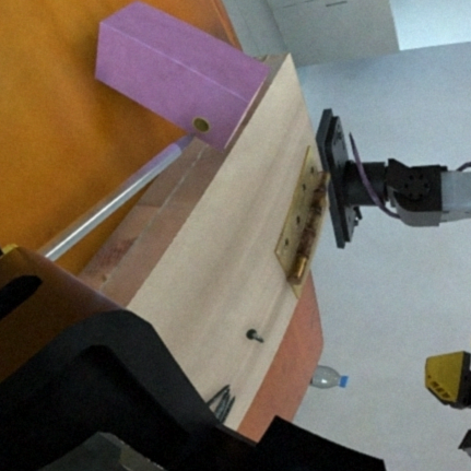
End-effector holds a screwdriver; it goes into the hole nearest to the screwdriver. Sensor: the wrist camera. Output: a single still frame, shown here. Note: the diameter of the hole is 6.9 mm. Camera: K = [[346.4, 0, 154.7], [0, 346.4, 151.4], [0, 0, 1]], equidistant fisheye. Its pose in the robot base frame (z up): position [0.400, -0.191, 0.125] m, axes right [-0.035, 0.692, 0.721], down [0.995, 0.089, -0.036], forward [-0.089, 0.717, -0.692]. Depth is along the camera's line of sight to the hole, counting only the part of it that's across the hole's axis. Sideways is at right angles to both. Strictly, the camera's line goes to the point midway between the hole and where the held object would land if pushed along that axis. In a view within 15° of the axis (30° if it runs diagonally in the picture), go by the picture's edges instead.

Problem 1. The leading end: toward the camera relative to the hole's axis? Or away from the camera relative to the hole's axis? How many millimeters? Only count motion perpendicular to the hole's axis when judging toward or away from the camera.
away, 3.5 mm
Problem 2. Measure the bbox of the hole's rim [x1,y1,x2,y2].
[193, 118, 208, 131]
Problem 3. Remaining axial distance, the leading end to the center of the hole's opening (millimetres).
2.9 mm
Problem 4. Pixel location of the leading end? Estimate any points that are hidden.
(194, 133)
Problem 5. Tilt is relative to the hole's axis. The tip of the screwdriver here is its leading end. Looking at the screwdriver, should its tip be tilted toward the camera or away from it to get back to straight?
toward
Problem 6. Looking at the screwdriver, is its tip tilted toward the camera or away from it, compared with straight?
away
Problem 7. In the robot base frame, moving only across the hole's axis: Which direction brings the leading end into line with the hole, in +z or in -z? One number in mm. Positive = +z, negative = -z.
2.9
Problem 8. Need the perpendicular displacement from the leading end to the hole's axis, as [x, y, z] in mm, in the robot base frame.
[-1.5, -1.5, 2.9]
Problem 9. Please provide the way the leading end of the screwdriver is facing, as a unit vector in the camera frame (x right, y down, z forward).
[0.64, -0.50, 0.58]
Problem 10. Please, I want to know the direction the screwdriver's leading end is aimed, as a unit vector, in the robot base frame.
[-0.58, 0.81, 0.08]
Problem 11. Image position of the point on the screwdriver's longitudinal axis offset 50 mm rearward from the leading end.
(107, 205)
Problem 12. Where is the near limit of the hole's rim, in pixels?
(204, 120)
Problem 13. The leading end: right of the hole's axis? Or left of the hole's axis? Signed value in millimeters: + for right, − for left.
0.0
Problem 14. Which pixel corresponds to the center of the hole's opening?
(201, 125)
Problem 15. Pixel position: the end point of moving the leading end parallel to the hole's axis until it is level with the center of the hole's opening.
(197, 129)
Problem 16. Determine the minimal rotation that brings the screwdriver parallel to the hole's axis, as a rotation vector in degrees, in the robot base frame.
[-3, -3, 9]
